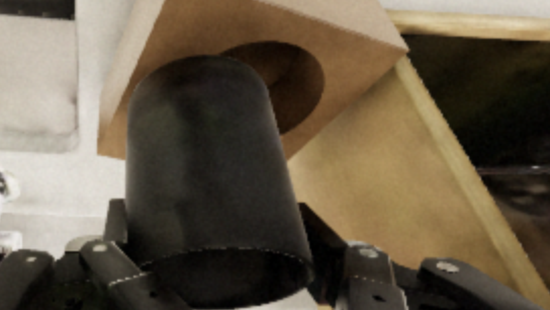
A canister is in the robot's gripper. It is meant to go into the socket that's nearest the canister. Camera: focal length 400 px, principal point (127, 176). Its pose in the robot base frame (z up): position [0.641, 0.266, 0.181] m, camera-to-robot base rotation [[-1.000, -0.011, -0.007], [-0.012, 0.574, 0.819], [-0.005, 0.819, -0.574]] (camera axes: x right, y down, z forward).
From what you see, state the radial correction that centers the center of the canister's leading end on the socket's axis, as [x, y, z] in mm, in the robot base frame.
[-24.0, -2.7, 0.0]
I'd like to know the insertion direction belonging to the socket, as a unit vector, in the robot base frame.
[0.00, 0.00, -1.00]
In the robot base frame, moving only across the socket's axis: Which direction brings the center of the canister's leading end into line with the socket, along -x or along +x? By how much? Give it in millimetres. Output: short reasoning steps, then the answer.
Move right ≈ 23.6 mm, along [-0.95, -0.32, 0.00]
Move farther from the camera ≈ 5.2 mm, along [-0.32, 0.95, 0.00]
x: 23.6 × -0.95 + 5.2 × -0.32 = -24.1 mm
=> -x, 24.1 mm
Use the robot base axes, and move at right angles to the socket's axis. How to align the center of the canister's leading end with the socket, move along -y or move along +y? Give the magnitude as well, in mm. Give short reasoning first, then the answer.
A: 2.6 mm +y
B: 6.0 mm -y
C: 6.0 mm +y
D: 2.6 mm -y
Move right ≈ 23.6 mm, along [-0.95, -0.32, 0.00]
Move farther from the camera ≈ 5.2 mm, along [-0.32, 0.95, 0.00]
y: 23.6 × -0.32 + 5.2 × 0.95 = -2.6 mm
=> D
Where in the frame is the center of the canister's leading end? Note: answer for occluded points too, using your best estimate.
(195, 108)
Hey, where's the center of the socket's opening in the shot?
(248, 101)
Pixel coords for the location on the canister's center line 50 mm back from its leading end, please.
(206, 201)
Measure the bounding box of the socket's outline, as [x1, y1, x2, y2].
[177, 41, 324, 146]
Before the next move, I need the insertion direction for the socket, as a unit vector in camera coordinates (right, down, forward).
[0.00, -0.82, 0.57]
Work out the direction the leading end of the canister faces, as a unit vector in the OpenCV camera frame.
[0.01, -0.83, 0.56]
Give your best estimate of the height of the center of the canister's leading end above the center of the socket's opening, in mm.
1.9 mm
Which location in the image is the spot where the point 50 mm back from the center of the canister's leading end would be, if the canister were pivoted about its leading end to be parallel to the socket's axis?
(207, 200)
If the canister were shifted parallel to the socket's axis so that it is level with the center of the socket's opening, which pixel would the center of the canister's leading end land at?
(195, 105)
